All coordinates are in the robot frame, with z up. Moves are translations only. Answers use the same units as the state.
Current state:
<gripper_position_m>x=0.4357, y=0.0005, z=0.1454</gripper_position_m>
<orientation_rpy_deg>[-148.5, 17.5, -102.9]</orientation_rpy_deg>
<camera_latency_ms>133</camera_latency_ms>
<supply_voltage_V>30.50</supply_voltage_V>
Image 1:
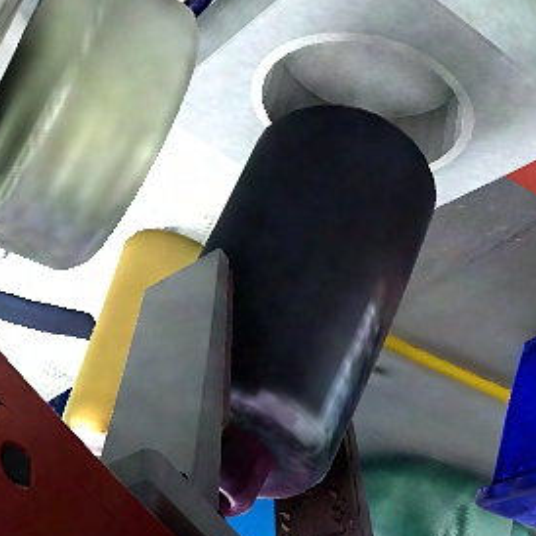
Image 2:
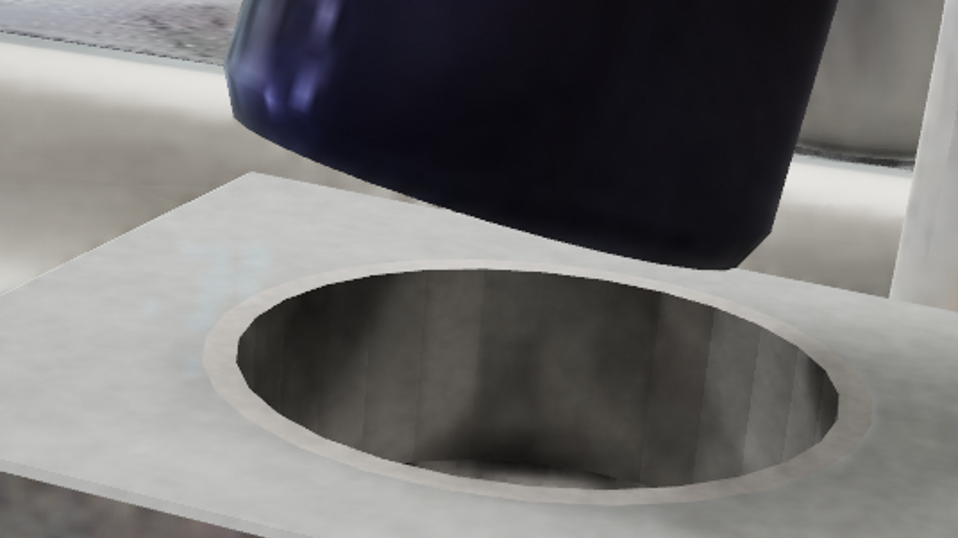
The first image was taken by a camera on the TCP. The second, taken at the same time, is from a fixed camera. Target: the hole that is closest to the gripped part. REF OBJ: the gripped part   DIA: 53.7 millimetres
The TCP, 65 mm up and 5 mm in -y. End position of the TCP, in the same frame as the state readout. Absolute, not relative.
x=0.4357, y=-0.0045, z=0.2104
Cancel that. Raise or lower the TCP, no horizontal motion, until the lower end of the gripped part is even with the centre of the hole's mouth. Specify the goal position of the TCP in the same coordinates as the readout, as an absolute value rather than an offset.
x=0.4357, y=0.0005, z=0.1271
